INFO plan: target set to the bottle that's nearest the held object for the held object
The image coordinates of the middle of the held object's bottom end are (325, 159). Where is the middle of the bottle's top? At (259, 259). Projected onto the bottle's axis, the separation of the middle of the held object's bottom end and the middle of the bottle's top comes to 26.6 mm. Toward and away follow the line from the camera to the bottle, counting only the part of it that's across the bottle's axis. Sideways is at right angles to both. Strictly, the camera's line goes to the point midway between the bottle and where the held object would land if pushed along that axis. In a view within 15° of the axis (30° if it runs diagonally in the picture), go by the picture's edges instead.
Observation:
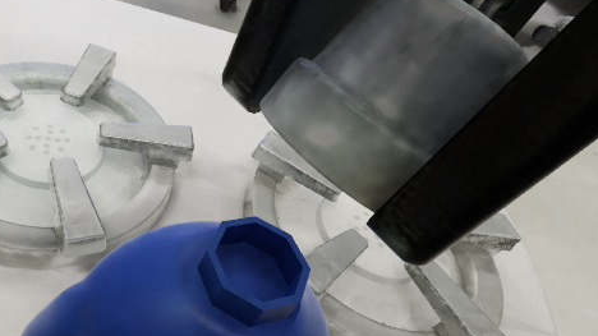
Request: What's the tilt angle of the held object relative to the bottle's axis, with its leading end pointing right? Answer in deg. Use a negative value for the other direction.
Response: -9

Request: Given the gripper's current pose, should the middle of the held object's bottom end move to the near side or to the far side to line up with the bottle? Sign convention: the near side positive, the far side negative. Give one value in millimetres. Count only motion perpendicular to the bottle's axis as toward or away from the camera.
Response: 0

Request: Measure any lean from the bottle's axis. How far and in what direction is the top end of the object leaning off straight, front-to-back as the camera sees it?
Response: 26° away from the camera

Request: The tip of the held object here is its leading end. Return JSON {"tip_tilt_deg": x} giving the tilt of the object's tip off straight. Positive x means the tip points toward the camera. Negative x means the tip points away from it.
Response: {"tip_tilt_deg": 26}

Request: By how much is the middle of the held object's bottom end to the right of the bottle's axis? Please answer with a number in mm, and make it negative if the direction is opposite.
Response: 0

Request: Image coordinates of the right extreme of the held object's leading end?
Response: (398, 219)

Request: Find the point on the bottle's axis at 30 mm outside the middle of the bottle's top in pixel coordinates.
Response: (339, 144)

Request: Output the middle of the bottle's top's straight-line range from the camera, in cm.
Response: 8.9 cm

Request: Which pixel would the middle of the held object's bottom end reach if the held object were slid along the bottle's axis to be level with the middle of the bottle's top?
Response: (257, 257)

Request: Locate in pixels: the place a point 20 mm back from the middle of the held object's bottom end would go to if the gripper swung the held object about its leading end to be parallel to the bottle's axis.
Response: (409, 38)

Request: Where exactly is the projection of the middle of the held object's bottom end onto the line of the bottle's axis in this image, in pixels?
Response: (328, 160)

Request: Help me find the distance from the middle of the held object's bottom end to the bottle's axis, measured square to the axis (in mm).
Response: 0 mm
